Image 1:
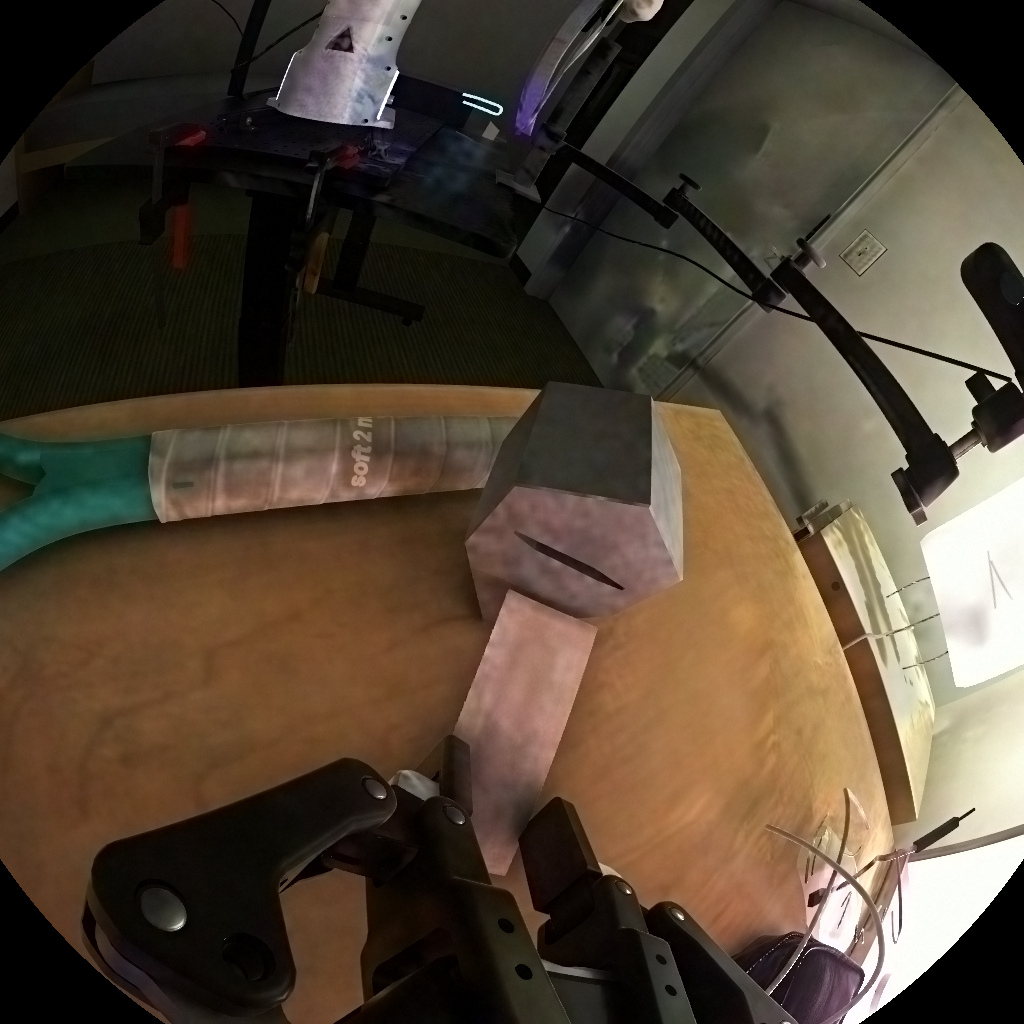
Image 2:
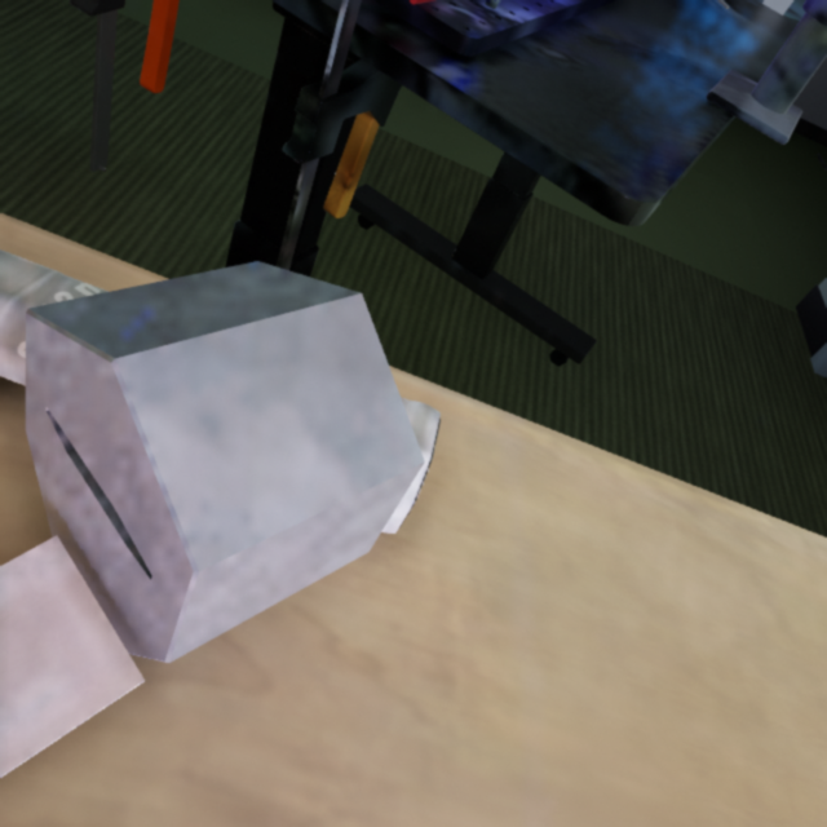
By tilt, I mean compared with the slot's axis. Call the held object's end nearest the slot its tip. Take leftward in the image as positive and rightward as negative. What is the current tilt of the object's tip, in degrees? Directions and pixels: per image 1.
-7°

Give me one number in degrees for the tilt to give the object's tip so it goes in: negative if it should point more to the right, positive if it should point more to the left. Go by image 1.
+7°

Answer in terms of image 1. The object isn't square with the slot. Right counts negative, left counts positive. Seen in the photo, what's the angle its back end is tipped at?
7°

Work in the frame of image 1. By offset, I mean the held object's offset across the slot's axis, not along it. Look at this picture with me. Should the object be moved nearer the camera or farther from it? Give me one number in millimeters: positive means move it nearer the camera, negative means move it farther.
+26.1 mm

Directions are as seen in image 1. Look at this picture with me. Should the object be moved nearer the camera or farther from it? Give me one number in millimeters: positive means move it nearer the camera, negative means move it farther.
+26.1 mm

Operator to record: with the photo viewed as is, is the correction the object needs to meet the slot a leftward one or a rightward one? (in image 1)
Rightward

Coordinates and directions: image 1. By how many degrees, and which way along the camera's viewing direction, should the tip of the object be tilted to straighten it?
14° away from the camera
